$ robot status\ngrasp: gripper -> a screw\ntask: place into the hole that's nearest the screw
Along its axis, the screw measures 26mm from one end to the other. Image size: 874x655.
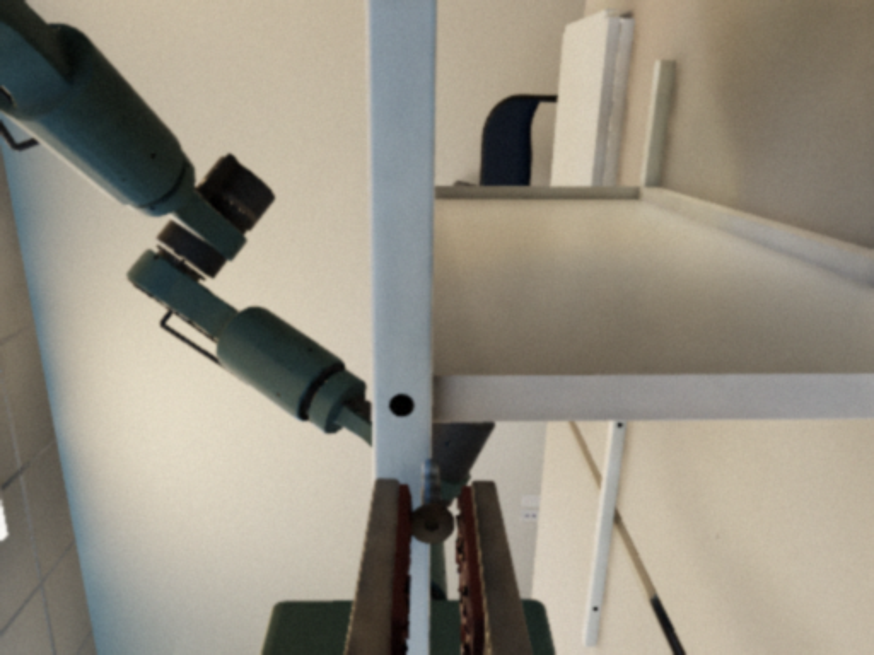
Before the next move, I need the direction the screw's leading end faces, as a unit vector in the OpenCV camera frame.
[-0.02, -0.32, 0.95]
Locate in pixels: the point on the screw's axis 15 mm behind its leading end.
(431, 498)
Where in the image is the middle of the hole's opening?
(401, 405)
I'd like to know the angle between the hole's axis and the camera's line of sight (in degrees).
24°
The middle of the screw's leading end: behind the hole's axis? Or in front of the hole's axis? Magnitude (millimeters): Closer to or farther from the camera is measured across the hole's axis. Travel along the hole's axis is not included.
behind, 16.0 mm
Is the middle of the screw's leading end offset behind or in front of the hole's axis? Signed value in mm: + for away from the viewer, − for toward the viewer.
+16.0
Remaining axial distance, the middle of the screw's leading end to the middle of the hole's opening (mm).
1.9 mm
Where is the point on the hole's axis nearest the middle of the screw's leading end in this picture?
(401, 408)
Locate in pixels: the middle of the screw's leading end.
(430, 465)
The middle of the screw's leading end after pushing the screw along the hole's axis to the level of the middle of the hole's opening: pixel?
(430, 461)
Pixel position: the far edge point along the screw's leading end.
(430, 473)
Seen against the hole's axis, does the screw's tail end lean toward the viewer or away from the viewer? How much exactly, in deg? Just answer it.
away, 1°
